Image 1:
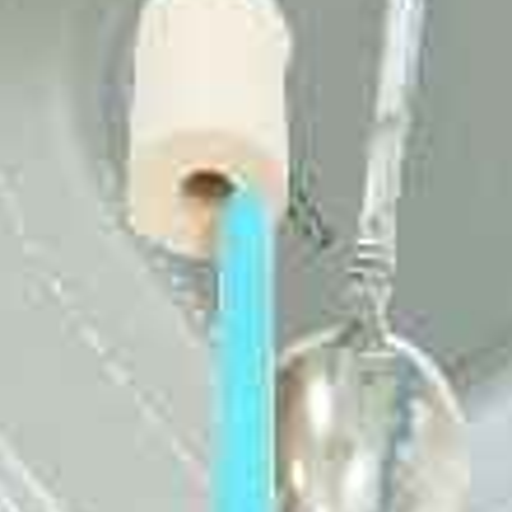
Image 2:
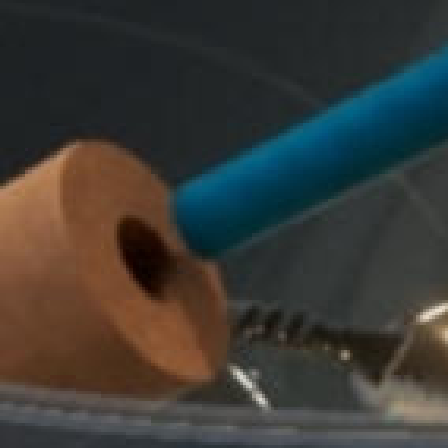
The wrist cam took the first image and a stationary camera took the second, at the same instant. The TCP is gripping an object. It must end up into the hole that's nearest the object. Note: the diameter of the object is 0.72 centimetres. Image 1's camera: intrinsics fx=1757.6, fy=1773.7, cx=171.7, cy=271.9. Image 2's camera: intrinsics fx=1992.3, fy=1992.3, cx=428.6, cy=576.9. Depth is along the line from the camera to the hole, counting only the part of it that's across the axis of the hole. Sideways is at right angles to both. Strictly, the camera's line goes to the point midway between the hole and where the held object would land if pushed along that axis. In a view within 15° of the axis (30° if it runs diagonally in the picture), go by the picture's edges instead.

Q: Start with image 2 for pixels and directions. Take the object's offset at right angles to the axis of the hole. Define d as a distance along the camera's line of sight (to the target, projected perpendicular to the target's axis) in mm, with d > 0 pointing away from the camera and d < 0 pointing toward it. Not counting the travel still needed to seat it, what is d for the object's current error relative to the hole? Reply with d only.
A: 5.7
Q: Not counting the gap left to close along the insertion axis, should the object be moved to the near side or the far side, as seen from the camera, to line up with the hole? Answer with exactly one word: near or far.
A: near
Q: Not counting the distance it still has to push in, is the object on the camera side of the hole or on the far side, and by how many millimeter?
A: On the far side, 5.7 mm.
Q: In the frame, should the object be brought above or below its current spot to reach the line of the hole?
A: Below
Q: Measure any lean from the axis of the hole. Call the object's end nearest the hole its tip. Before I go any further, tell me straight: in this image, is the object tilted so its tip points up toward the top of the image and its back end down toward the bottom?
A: Yes
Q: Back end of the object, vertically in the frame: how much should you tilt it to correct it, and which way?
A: 2°, up
